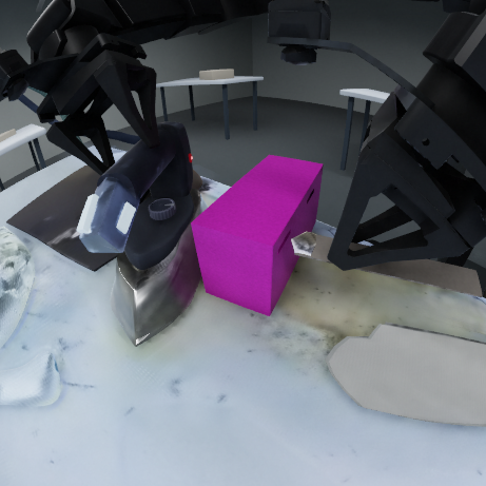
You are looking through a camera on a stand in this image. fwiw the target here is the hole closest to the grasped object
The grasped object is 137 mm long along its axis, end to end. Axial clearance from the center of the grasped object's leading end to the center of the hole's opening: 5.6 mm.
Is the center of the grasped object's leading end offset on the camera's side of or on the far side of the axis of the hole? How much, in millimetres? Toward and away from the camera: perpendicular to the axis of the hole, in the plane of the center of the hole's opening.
Unclear from this view: somewhere between 8.0 mm to the camera's side and 6.0 mm to the far side. A closer look or another angle would help.
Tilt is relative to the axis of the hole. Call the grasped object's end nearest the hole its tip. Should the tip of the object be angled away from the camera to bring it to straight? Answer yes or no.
no
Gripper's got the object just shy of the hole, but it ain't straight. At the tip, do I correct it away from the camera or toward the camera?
Toward
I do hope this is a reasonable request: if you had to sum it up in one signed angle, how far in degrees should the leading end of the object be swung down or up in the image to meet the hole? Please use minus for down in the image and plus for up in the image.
+2°
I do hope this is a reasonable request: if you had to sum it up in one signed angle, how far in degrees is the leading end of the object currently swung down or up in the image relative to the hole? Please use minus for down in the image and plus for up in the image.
-2°
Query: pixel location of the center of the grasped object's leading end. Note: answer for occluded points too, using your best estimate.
(291, 240)
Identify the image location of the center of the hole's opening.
(284, 241)
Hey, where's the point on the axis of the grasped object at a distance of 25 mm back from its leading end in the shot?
(326, 248)
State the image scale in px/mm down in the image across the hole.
1.4
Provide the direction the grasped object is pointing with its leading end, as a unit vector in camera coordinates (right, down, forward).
[-0.90, -0.21, 0.38]
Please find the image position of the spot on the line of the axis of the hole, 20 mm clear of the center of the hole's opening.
(311, 248)
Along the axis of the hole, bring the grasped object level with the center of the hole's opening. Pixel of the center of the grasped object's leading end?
(283, 238)
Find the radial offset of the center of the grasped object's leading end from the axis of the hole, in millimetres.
5.9
